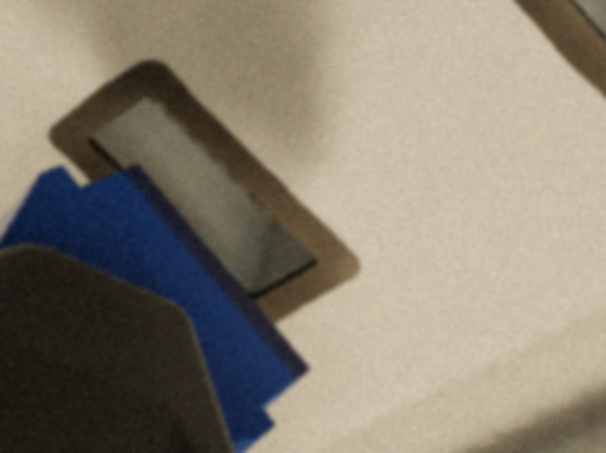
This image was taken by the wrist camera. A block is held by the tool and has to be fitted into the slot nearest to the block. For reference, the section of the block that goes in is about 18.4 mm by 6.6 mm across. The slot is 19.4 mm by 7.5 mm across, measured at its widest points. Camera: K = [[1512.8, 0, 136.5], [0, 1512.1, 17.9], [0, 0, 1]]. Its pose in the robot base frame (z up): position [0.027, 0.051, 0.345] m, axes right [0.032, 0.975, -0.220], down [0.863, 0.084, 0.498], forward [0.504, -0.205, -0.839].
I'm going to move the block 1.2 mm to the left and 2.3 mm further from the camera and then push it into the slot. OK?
No. Tilt the block's rear end 22° to the right and 16° further from the camera, pivoting on its leading end. Twist it 11° clockwise, as seen from its rear end. Then make that move, and push it straight in.
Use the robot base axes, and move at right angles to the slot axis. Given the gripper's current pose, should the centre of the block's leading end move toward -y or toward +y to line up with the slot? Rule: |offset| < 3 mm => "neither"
neither
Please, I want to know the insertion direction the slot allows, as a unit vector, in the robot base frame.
[0.00, 0.00, -1.00]
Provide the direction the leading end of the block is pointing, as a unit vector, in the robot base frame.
[0.33, 0.31, -0.89]
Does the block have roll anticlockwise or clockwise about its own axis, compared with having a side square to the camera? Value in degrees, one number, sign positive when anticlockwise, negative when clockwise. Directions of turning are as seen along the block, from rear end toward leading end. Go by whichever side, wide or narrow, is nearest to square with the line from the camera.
11
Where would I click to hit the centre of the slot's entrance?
(203, 201)
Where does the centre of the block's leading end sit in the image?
(194, 291)
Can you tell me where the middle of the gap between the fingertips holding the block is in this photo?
(39, 342)
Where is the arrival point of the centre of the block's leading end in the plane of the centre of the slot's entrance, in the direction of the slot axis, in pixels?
(225, 183)
